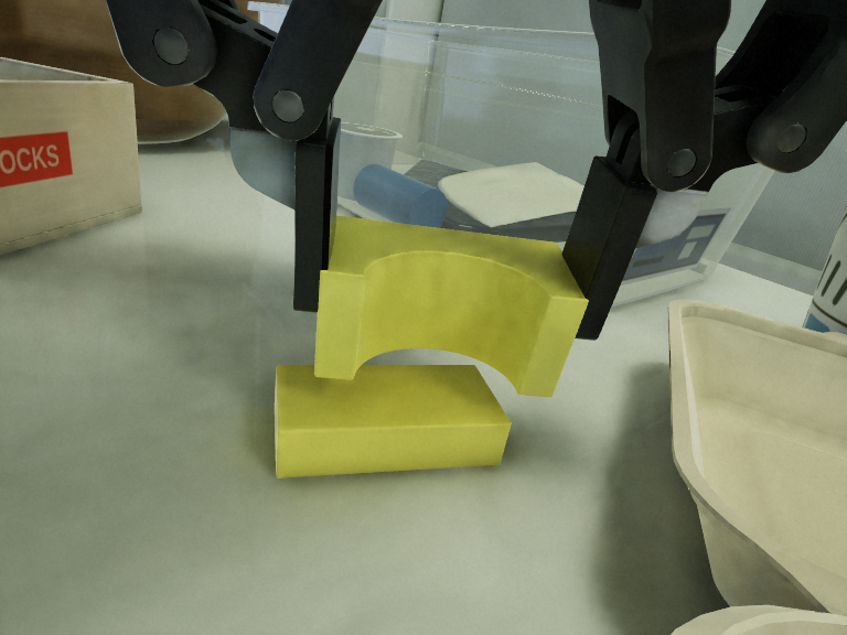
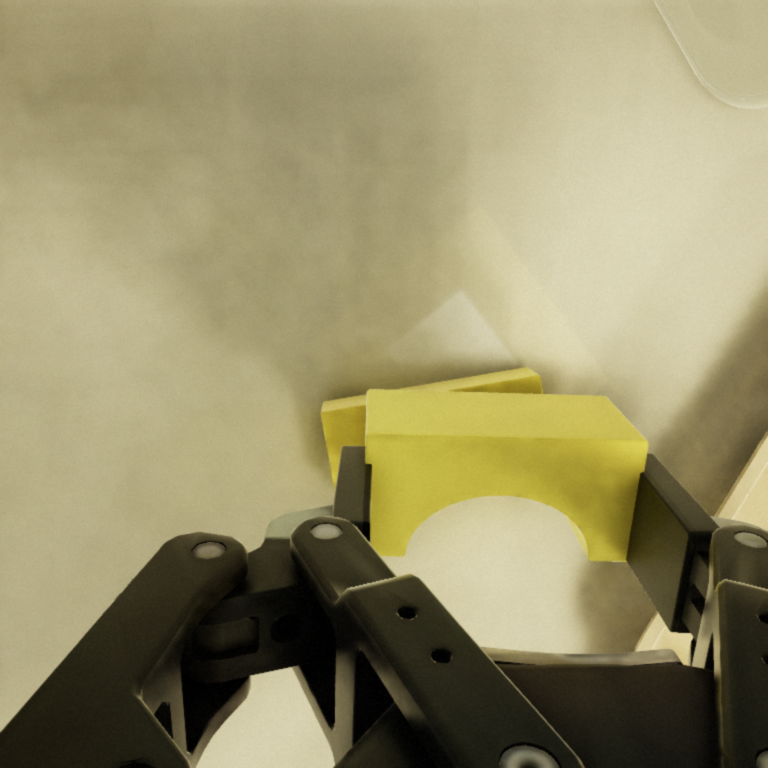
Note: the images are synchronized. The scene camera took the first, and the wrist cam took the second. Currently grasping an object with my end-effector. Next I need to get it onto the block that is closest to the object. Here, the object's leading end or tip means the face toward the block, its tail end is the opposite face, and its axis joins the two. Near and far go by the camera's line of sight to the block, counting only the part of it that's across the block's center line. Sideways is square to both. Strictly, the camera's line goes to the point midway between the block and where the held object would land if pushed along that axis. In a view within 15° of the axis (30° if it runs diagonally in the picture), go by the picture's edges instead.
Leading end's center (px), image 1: (433, 352)
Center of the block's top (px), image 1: (391, 392)
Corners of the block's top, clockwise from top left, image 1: (275, 363), (476, 363), (514, 423), (277, 432)
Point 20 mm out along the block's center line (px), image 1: (402, 326)
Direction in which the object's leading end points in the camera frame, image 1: [-0.15, 0.82, 0.55]
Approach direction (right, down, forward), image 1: [-0.16, 0.89, 0.43]
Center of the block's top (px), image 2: (439, 446)
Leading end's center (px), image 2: (482, 446)
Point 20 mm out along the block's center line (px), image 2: (448, 468)
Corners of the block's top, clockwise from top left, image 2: (318, 412), (542, 373), (555, 479), (338, 516)
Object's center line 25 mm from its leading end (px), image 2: (499, 491)
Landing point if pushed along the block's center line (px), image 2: (475, 434)
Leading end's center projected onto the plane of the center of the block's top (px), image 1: (426, 388)
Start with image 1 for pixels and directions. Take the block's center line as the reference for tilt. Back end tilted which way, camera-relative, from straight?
Toward the camera.
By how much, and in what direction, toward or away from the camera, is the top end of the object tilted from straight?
8° toward the camera
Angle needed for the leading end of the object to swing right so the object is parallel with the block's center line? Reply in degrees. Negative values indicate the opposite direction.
0
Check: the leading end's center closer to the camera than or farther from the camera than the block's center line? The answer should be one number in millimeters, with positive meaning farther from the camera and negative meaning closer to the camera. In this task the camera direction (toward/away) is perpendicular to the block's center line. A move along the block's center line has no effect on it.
5
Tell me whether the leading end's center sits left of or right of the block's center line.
Right
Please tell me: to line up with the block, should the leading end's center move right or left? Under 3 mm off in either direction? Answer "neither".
Left
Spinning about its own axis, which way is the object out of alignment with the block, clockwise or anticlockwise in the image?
It's out clockwise.
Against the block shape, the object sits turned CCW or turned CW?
CW
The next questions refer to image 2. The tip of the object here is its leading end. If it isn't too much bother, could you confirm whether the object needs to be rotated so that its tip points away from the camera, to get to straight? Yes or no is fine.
Yes
